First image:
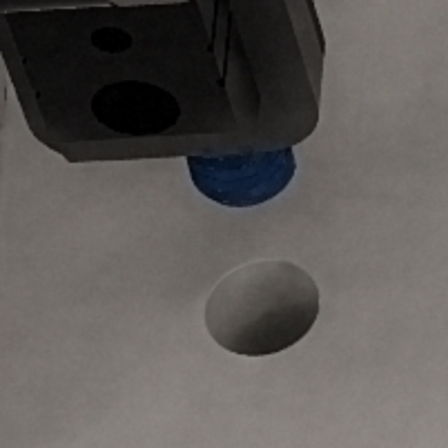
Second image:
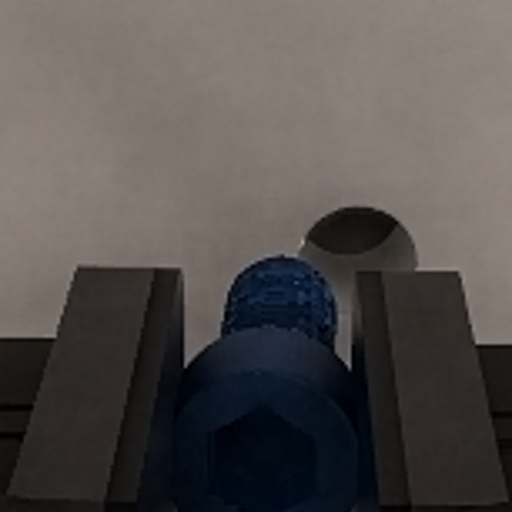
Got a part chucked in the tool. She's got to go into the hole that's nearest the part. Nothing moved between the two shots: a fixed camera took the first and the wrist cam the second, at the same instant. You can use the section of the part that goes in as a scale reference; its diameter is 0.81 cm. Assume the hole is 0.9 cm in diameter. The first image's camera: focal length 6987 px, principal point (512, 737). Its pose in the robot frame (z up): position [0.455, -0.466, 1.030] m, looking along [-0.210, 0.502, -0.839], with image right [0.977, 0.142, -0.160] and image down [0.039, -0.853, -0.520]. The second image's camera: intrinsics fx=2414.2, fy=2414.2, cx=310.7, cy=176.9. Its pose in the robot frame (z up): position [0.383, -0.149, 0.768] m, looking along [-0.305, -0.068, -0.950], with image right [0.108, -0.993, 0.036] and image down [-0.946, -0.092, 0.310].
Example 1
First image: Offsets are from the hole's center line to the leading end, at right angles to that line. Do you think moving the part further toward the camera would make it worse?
No
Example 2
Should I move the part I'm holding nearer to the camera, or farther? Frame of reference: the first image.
I should move it nearer.
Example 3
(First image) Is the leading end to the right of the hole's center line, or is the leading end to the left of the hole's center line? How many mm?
Right, 2.0 mm
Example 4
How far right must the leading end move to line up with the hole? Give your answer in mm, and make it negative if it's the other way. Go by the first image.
-2.0
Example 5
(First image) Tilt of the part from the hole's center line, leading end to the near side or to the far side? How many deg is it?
Near side, 3.4°
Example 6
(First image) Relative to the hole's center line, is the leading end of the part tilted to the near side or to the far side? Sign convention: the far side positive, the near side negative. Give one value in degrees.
-3.4
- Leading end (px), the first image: (243, 169)
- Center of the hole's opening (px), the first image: (261, 306)
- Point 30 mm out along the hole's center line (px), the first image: (184, 75)
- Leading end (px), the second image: (281, 308)
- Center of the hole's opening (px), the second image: (357, 263)
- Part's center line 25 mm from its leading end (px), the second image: (264, 445)
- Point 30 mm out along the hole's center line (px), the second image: (382, 421)
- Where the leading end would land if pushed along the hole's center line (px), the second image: (278, 262)
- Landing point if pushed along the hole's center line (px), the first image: (267, 242)
